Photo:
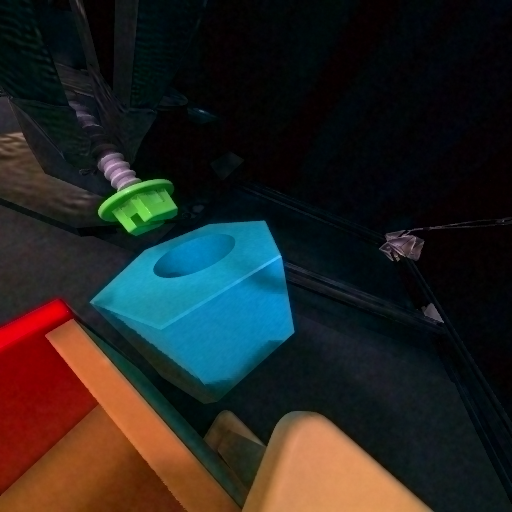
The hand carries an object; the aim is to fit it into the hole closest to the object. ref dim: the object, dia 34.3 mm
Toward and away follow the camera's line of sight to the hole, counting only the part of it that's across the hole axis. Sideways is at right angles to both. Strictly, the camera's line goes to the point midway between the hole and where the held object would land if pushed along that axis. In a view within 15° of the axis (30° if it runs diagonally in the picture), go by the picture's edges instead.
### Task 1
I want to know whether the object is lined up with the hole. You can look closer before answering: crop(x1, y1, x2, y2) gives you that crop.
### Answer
crop(0, 30, 280, 310)
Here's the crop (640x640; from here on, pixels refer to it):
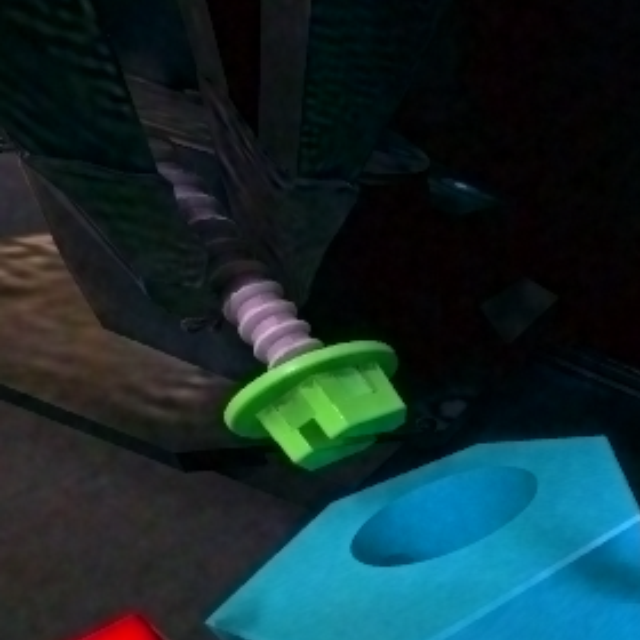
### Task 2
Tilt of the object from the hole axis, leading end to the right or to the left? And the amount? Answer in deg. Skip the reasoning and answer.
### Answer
Right, 9°
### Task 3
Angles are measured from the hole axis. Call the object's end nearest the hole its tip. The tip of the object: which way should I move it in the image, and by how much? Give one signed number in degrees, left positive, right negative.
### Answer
9°
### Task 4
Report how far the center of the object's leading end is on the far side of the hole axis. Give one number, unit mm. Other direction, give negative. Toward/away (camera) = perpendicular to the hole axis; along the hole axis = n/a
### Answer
21
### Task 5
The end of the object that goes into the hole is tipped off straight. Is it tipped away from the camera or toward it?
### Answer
toward
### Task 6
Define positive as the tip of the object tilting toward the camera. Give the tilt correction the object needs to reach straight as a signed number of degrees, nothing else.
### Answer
-20
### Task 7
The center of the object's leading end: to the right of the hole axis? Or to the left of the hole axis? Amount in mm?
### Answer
Left, 10 mm
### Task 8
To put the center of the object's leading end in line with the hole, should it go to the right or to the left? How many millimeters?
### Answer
Right, 10 mm
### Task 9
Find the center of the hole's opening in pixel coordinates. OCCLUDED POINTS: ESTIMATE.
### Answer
x=448, y=507
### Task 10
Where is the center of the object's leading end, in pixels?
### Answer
x=357, y=440
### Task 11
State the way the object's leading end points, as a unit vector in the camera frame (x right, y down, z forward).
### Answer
[0.51, 0.83, 0.24]
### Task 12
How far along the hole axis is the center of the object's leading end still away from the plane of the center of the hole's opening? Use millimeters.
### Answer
14 mm
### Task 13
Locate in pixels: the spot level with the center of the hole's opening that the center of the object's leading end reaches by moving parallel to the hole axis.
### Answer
x=387, y=496
